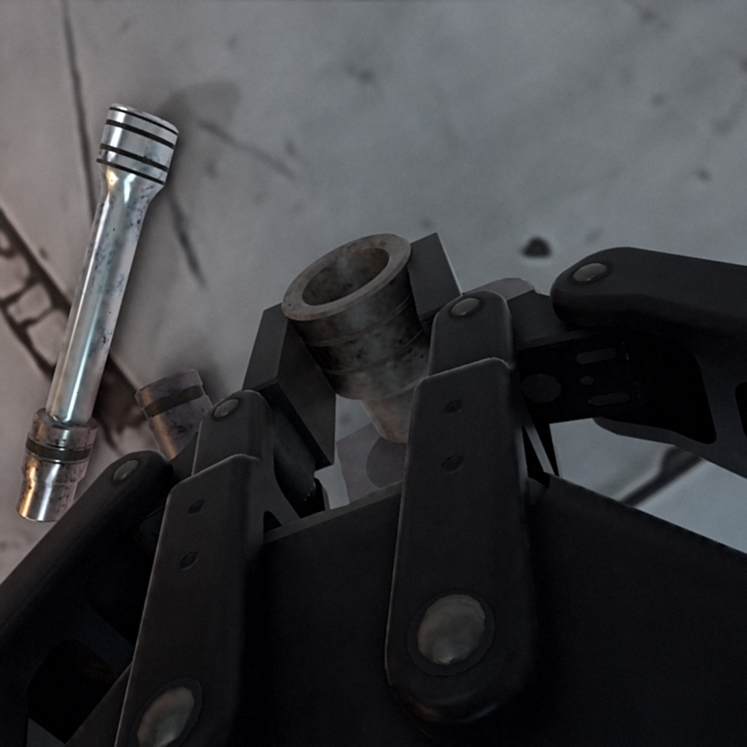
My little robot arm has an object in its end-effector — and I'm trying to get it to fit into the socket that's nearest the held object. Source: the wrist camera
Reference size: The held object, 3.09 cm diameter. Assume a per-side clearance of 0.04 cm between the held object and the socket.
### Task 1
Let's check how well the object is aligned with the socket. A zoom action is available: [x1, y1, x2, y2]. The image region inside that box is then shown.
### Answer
[300, 230, 640, 570]
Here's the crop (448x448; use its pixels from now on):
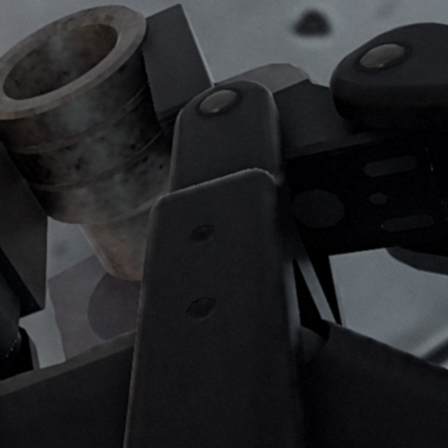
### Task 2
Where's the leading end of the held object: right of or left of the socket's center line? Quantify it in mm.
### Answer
4 mm right
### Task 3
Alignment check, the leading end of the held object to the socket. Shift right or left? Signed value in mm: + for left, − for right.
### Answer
4
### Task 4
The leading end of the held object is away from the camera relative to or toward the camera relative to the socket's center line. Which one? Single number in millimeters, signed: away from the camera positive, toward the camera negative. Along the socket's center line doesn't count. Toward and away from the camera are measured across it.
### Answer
-3
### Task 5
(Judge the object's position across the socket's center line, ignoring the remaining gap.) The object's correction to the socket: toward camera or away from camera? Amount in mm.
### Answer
Away from camera, 3 mm.
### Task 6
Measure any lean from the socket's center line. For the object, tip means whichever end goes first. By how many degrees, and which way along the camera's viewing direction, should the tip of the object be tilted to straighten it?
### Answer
5° toward the camera
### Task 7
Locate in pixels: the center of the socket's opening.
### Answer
[157, 285]
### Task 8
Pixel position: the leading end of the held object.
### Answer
[156, 238]
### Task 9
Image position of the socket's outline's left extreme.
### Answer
[89, 324]
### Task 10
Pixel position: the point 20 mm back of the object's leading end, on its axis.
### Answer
[113, 159]
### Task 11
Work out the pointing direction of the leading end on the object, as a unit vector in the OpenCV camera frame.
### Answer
[0.42, 0.73, 0.53]
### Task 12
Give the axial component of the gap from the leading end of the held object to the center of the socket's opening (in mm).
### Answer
12
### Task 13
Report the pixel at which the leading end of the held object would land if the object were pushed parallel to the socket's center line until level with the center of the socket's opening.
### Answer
[180, 282]
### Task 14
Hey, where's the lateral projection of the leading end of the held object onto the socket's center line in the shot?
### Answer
[132, 242]
